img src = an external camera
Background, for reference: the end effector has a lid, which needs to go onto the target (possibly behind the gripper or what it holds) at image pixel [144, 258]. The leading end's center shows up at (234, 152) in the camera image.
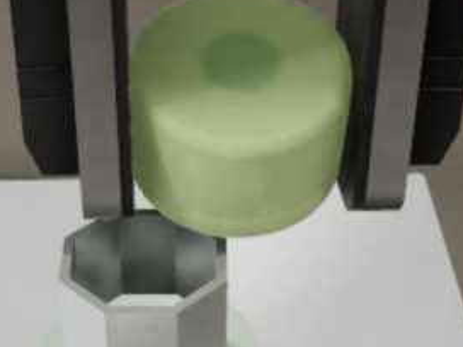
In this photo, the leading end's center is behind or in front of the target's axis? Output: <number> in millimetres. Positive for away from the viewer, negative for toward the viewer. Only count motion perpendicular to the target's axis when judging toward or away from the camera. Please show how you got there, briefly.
Leading end at (234, 152), target at (144, 258)
Gap along the axis ≈ 8.1 mm
Pushed straight on, it lands at (233, 199)
Its miss has a component of 58.2 px away from the viewer
Scale that way ≈ 4.4 px/mm
Offset = 58.2 / 4.4 = 13.2 mm
Answer: +13.2

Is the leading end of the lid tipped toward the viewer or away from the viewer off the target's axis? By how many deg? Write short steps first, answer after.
Leading end at (234, 152)
10 mm back along its center line: (237, 103)
If it were straight, that would be at (235, 89)
The difference has a component of 11.5 px toward the viewer
At about 3.96 px/mm, that's 11.5 / 3.96 = 2.9 mm
Its back end leans asin(2.9 / 10) = 17° that way, so its leading end points away from the viewer
Answer: 17° away

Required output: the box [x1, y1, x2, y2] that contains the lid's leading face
[130, 74, 339, 237]

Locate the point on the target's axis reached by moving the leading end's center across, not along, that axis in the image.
(142, 210)

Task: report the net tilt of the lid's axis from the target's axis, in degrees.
17
